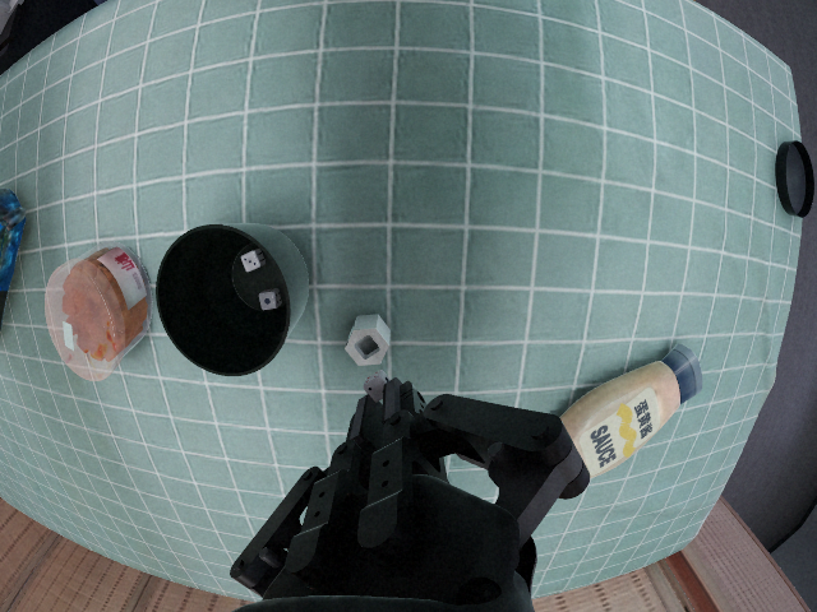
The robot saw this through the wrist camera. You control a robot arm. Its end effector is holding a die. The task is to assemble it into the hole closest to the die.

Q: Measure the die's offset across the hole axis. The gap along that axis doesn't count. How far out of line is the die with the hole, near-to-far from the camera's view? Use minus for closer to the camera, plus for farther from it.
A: +6.2 mm
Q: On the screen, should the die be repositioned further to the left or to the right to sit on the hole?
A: It should be repositioned further to the left.
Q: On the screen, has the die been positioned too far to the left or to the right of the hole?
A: It has been positioned too far to the right.
